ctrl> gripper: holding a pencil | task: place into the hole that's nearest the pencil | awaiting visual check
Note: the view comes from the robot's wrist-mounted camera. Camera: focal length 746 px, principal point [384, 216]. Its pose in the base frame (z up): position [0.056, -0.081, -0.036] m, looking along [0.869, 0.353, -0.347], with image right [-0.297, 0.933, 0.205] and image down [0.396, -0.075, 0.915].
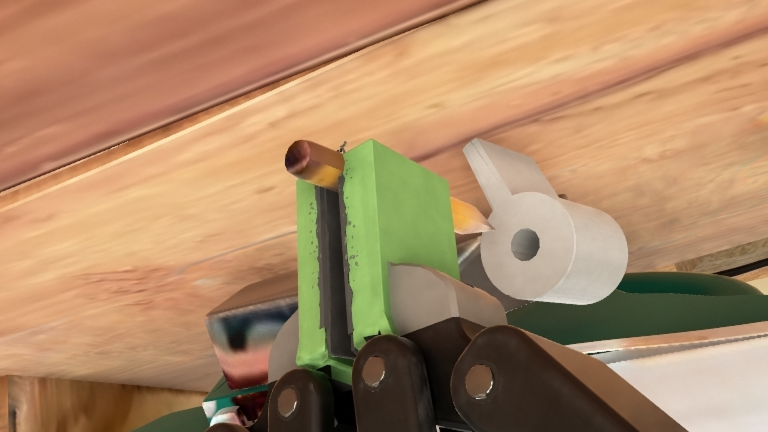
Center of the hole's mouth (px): [525, 244]
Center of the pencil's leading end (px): [495, 229]
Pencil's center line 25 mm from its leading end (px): [436, 208]
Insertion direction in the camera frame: [0.66, 0.13, 0.74]
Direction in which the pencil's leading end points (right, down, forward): [0.63, 0.21, 0.75]
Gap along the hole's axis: 14.3 mm
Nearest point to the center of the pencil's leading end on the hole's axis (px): [494, 238]
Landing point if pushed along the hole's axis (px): [526, 236]
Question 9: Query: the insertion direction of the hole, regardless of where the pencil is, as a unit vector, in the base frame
[0.49, 0.87, 0.00]
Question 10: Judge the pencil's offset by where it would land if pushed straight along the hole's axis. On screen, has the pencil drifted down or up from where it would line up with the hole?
Up
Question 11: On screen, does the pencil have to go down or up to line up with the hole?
Down
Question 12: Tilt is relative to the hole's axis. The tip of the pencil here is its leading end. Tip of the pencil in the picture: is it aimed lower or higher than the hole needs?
lower
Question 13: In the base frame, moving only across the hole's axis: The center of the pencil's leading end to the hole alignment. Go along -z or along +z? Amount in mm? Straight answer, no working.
2.0 mm +z
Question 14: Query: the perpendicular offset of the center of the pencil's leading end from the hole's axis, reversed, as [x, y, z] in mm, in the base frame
[0.8, -0.5, 2.0]
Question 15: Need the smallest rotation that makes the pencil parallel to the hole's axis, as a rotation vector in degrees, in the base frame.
[-3, 2, 4]
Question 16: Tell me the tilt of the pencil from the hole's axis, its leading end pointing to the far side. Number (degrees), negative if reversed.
+1
